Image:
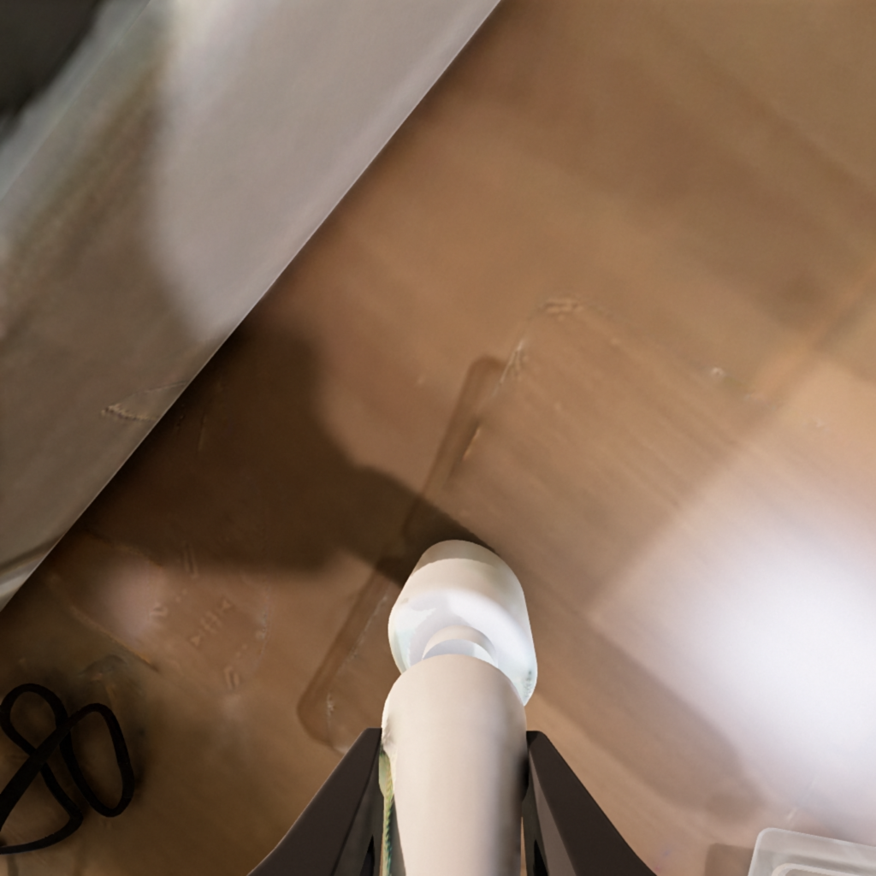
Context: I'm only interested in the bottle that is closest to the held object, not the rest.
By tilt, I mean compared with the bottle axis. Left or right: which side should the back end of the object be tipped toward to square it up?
Left

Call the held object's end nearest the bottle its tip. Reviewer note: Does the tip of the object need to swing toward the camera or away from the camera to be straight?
The tip needs to swing 9° away from the camera.

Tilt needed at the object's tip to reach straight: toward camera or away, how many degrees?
Away, 9°

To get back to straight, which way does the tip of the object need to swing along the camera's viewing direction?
Away from the camera

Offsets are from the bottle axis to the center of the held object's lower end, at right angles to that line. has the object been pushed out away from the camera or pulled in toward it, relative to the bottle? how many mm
pulled in toward the camera, 1 mm
